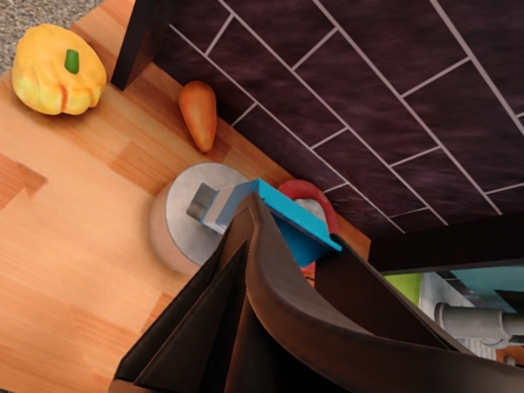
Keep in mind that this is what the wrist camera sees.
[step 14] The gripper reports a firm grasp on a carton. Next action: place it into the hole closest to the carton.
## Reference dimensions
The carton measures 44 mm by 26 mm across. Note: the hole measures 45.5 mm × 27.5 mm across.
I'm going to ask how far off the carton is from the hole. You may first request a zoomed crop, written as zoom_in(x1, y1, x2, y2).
zoom_in(140, 100, 390, 350)
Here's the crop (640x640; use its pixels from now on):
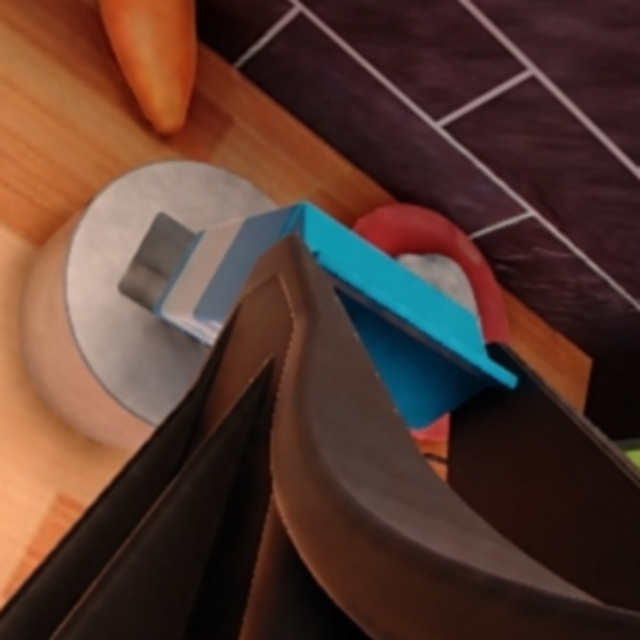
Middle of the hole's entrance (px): (206, 292)
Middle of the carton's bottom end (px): (243, 310)
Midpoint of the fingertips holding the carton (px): (385, 300)
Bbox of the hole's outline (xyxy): [114, 209, 285, 374]
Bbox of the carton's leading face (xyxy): [150, 227, 328, 389]
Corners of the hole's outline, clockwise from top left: (159, 209), (285, 293), (252, 374), (114, 290)
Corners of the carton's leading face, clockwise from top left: (199, 227), (328, 308), (285, 389), (150, 312)
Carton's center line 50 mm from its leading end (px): (315, 315)
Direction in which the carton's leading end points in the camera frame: [-0.39, 0.05, 0.92]
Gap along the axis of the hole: 8.5 mm
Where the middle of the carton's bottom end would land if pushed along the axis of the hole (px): (228, 316)
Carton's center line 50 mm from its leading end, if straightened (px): (355, 262)
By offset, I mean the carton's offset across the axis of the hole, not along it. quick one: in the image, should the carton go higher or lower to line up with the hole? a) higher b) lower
a
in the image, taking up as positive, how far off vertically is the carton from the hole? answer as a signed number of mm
-8.8 mm
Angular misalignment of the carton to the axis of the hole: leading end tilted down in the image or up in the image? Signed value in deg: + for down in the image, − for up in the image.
-8
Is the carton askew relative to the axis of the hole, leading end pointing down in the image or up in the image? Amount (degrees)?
Up, 8°
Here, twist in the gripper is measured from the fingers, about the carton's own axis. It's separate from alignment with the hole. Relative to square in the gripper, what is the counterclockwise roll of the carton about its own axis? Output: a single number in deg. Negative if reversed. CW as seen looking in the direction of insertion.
-5
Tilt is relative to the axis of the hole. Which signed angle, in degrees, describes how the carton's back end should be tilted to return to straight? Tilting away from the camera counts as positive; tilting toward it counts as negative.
+17°
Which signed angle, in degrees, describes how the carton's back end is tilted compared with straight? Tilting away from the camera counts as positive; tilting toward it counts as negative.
-17°
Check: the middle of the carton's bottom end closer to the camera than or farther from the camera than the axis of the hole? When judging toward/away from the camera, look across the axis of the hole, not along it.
Farther
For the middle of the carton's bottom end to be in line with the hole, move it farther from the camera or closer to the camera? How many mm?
Closer, 3.3 mm
